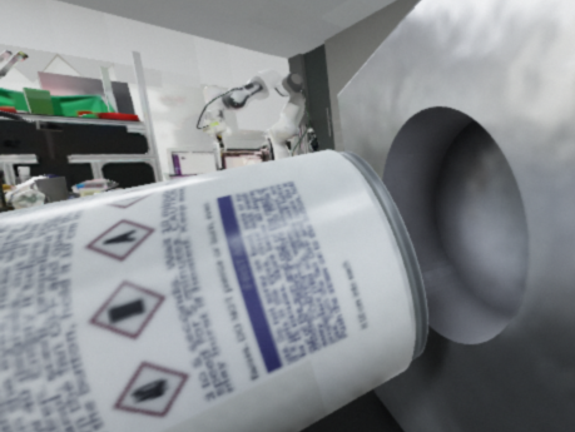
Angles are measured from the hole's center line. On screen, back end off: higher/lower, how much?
Lower, 8°

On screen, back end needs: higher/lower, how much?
Higher, 8°

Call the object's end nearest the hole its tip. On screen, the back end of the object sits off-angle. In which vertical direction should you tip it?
Up

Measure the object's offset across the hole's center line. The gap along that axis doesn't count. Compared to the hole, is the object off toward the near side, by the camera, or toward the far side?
Toward the far side, 10.6 mm.

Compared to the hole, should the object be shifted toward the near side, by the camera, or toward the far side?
Toward the near side, 10.6 mm.

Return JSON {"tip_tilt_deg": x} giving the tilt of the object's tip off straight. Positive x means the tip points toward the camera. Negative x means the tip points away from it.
{"tip_tilt_deg": 5}

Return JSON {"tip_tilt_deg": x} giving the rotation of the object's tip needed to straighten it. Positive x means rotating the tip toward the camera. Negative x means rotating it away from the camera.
{"tip_tilt_deg": -5}

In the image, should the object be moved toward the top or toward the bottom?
Top
